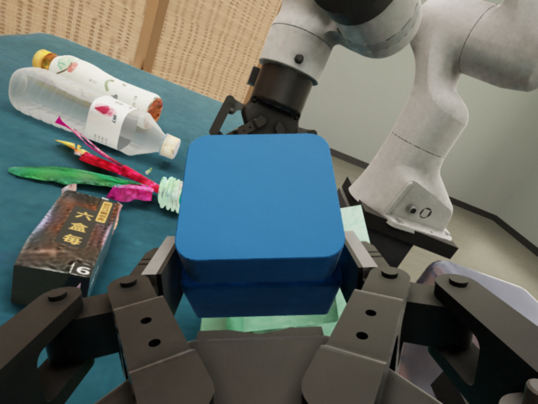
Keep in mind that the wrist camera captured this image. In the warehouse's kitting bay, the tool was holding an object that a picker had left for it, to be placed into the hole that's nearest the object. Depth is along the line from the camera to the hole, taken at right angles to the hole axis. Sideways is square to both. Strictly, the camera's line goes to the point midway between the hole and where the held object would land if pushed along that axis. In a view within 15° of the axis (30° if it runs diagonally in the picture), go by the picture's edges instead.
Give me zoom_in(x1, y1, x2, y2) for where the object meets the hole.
zoom_in(120, 80, 440, 400)
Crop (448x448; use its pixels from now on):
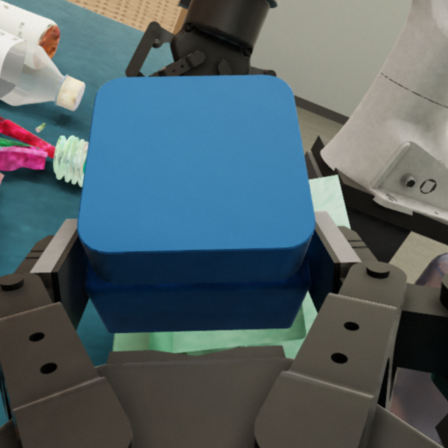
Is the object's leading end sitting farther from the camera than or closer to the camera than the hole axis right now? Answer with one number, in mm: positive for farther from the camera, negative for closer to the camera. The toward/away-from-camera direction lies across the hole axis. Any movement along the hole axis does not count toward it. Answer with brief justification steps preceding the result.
Leading end at [198, 246], hole at [222, 274]
Gap along the axis ≈ 39.3 mm
Pushed straight in, it lands at [222, 291]
Its miss has a component of 15.1 px closer to the camera
Scale that way ≈ 1.96 px/mm
Offset = 15.1 / 1.96 = 7.7 mm
Answer: -7.7
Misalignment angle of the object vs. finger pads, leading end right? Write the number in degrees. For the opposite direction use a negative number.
-1
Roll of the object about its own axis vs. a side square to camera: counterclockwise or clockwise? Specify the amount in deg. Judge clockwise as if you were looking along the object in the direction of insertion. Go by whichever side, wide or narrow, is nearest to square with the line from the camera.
clockwise, 1°
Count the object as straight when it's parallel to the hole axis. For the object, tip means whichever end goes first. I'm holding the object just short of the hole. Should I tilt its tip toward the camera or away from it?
Toward the camera.
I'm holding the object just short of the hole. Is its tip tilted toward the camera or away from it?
Away from the camera.
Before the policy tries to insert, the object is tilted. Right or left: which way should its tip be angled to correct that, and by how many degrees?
Right, 11 degrees
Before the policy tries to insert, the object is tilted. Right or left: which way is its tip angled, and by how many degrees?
Left, 11 degrees
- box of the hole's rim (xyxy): [148, 203, 307, 356]
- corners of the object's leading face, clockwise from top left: [120, 177], [274, 174], [293, 328], [105, 333]
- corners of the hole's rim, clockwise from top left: [157, 224], [287, 203], [307, 338], [148, 356]
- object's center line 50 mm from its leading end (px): [196, 172]
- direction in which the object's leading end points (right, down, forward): [0.00, 0.57, 0.82]
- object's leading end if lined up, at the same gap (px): [199, 227]
